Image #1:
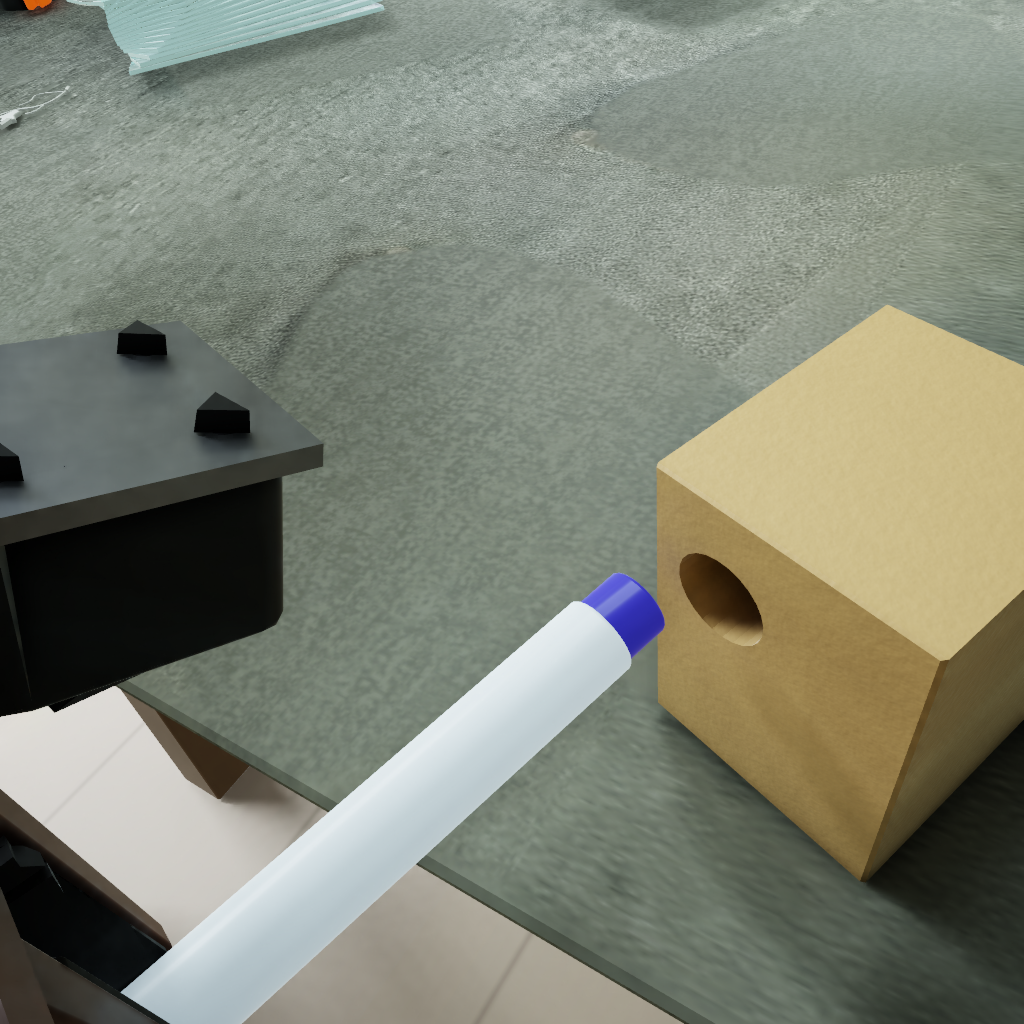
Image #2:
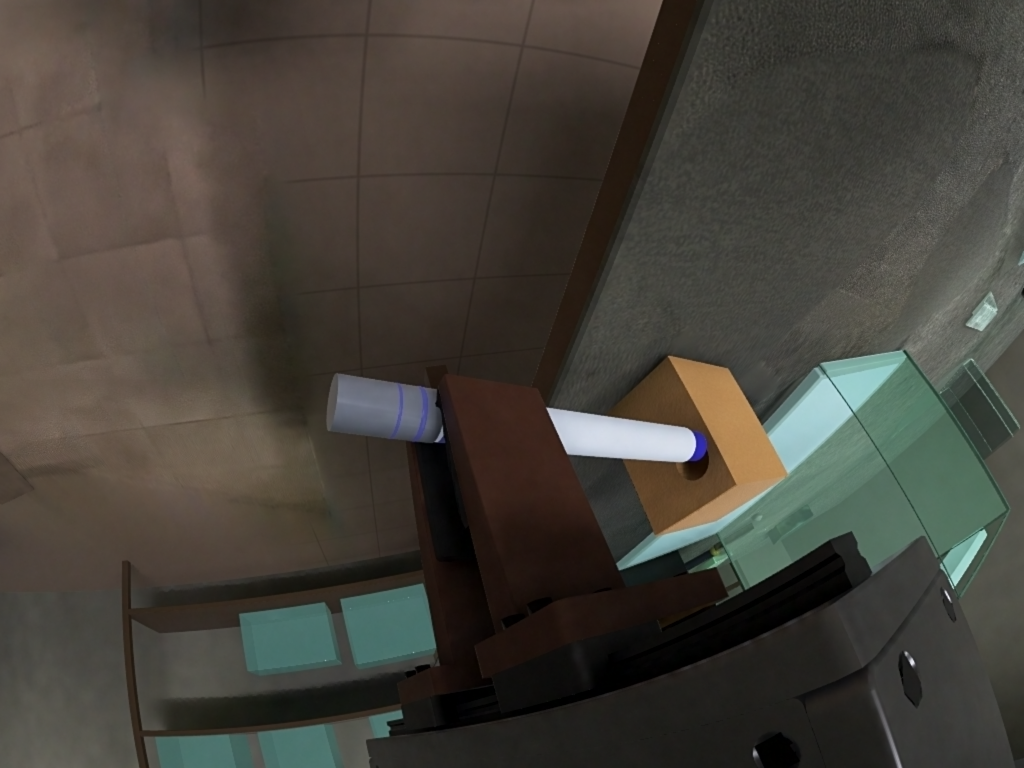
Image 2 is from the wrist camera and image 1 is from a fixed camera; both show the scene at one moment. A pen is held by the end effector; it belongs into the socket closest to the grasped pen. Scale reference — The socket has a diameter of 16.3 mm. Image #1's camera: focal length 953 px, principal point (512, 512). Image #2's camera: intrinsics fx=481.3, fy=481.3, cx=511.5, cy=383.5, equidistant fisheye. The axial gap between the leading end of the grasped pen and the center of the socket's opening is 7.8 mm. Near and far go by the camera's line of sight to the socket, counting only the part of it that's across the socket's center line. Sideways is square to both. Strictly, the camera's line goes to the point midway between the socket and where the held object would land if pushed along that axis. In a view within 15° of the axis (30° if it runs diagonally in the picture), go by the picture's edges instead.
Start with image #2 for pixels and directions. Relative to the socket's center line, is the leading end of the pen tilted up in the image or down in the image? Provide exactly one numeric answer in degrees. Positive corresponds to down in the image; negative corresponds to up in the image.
5

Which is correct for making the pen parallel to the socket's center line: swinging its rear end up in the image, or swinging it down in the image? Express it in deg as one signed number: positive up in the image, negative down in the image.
-5

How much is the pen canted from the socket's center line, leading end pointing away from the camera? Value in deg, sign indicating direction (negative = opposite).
-4

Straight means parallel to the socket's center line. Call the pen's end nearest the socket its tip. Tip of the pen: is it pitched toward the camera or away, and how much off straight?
Toward, 4°

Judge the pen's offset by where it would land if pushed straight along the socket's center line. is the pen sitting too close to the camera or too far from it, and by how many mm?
too close to the camera, 7 mm

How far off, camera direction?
7 mm too close to the camera.
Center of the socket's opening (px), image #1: (719, 600)
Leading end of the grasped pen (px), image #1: (639, 600)
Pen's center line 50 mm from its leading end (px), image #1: (378, 832)
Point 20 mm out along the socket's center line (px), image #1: (620, 678)
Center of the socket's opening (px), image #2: (692, 460)
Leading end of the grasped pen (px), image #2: (695, 446)
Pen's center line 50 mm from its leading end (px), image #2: (597, 435)
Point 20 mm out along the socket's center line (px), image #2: (662, 462)
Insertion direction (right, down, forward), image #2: [0.82, 0.08, 0.57]
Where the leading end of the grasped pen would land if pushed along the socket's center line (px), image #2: (706, 445)
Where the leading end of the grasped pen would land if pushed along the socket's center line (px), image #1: (676, 572)
